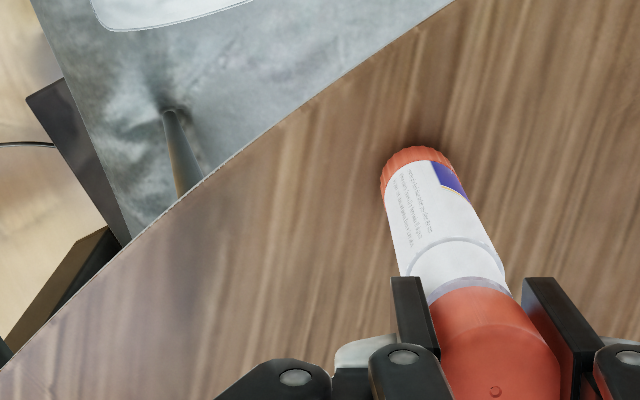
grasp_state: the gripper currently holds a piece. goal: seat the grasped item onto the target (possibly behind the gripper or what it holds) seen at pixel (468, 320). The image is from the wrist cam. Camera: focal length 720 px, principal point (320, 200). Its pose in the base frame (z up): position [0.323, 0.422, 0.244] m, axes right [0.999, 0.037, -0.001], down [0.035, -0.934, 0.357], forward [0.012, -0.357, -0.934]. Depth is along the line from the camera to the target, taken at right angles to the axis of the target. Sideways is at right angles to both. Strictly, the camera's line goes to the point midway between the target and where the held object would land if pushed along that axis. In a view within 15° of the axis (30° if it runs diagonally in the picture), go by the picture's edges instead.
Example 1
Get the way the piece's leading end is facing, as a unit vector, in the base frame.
[0.05, -0.19, -0.98]
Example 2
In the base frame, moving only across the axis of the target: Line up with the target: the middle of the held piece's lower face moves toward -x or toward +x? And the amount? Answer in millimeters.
0.7 mm -x
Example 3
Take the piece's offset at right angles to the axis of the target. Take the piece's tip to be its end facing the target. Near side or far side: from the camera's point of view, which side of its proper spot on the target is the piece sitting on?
Far side
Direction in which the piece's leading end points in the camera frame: [0.05, -0.17, 0.98]
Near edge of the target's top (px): (452, 279)
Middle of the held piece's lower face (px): (473, 342)
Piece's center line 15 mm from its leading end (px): (485, 369)
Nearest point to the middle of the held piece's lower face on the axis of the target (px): (472, 331)
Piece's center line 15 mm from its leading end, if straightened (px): (487, 381)
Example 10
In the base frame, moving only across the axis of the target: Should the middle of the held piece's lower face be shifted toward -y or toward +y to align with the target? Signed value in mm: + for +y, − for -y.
+2.8
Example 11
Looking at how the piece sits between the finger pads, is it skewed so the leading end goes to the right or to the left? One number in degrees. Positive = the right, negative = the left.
+1
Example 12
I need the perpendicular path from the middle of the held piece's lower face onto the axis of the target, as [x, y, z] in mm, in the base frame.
[-0.7, 2.8, 0.0]
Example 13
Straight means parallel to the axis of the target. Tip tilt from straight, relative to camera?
11° away from the camera.
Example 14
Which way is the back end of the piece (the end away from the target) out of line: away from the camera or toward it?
Toward it
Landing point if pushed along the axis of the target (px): (469, 331)
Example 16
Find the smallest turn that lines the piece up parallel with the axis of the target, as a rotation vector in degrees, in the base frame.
[11, 3, 0]
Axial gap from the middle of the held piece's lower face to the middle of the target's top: 4.7 mm
